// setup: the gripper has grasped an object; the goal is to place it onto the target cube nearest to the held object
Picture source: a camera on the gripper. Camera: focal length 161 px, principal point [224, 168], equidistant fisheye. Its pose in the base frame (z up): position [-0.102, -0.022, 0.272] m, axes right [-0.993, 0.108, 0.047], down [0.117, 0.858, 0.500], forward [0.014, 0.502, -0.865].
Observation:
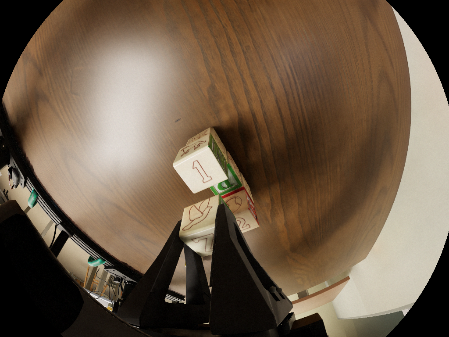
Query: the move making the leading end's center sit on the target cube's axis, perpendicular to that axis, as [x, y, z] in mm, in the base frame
[-11.0, -2.3, 0.0]

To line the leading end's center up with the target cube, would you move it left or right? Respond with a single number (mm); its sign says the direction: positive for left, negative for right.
-11

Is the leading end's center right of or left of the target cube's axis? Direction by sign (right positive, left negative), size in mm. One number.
-11

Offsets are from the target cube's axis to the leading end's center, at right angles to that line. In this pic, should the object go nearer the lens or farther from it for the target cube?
Nearer

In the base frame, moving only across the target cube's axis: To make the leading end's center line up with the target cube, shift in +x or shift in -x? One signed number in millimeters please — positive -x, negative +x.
11

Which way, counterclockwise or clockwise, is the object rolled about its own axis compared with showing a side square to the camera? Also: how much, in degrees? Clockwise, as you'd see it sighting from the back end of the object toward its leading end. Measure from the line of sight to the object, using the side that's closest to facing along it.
counterclockwise, 31.0°
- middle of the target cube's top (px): [222, 181]
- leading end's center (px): [210, 212]
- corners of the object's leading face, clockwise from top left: [184, 206], [219, 192], [235, 217], [204, 228]
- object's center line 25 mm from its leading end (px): [209, 238]
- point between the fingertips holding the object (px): [204, 217]
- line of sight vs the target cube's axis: 34.8°
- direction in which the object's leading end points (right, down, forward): [-0.04, -0.50, 0.87]
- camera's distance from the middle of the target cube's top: 15.4 cm
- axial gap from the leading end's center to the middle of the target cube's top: 37 mm
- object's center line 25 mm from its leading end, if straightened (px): [210, 238]
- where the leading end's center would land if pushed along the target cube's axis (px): [211, 184]
